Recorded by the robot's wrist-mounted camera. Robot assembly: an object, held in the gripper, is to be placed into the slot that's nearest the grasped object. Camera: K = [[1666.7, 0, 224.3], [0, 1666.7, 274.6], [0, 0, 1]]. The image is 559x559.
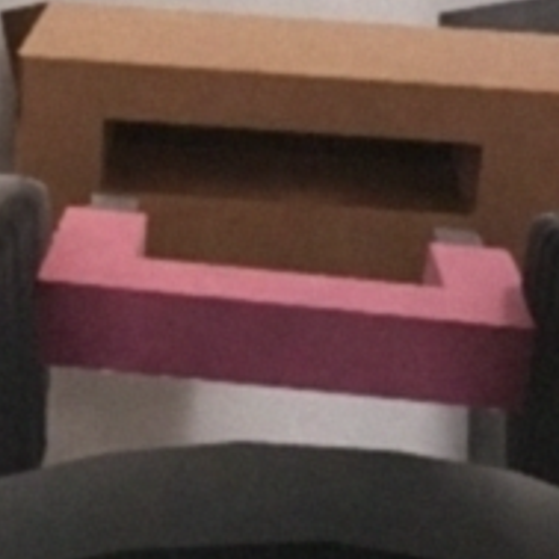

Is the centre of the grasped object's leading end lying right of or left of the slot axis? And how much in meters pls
Left, 0.0017 m

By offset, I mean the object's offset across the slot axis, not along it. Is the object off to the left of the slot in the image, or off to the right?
It's off to the left.

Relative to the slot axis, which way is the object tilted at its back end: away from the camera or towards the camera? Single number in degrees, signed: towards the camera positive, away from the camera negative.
2

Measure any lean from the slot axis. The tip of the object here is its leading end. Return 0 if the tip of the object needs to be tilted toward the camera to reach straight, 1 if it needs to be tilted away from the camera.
0

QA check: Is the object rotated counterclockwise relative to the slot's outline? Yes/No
No

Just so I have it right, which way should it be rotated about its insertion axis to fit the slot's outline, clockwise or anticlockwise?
Anticlockwise

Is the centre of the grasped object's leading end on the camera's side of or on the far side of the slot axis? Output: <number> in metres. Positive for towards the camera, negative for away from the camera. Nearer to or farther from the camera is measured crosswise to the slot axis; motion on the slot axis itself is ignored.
-0.0015

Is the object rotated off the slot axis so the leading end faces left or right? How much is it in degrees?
Right, 1 degree

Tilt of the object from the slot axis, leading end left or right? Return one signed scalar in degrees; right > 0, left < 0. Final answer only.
1

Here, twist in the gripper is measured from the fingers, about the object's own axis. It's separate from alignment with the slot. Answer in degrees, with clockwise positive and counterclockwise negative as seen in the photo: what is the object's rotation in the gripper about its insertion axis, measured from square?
+3°

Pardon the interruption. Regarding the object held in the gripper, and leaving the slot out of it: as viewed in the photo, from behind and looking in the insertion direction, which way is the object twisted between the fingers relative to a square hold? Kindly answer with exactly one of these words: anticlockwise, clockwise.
clockwise

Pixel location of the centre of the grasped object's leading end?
[281, 222]

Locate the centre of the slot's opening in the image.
[290, 167]

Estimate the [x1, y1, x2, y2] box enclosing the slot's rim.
[99, 118, 483, 215]

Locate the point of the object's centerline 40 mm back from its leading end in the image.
[286, 346]

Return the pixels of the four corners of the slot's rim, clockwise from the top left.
[103, 118], [483, 144], [474, 215], [99, 190]

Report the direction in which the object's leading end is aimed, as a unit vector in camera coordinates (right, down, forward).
[0.02, -0.30, 0.95]

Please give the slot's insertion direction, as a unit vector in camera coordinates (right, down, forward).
[0.00, -0.32, 0.95]

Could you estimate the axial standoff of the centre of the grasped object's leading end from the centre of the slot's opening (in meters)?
0.0166 m

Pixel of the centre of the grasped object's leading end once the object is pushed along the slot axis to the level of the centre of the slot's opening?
[277, 181]

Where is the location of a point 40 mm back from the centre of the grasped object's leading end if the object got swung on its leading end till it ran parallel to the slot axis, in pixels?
[295, 358]

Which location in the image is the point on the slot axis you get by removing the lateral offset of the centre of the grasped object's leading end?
[296, 207]
